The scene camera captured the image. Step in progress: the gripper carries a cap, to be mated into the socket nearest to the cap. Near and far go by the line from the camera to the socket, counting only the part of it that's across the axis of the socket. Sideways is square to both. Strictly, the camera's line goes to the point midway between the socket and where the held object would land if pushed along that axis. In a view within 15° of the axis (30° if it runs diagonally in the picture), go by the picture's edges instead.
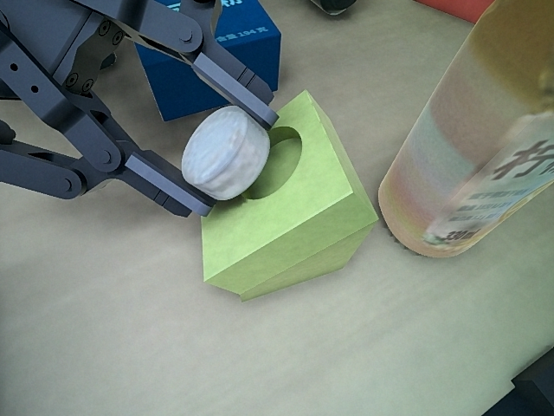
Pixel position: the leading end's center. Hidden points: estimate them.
(237, 162)

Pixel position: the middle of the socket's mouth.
(266, 161)

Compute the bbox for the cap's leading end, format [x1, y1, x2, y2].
[207, 127, 270, 201]

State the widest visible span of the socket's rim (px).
85

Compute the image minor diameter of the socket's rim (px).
50

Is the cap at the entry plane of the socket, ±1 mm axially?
no

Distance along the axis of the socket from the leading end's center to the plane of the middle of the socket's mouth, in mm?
12 mm

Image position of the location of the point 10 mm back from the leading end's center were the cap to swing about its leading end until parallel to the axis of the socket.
(221, 150)

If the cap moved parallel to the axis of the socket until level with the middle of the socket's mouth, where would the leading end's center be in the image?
(253, 175)

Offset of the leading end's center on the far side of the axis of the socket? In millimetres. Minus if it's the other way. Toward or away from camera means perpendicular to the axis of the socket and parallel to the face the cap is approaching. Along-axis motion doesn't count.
2

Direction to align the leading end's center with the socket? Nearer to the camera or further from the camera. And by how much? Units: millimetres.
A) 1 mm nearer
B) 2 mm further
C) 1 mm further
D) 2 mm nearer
D

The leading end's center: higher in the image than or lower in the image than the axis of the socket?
lower

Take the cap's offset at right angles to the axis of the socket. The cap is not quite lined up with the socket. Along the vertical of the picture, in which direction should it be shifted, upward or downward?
Upward

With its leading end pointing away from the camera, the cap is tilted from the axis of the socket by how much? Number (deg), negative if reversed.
0.5
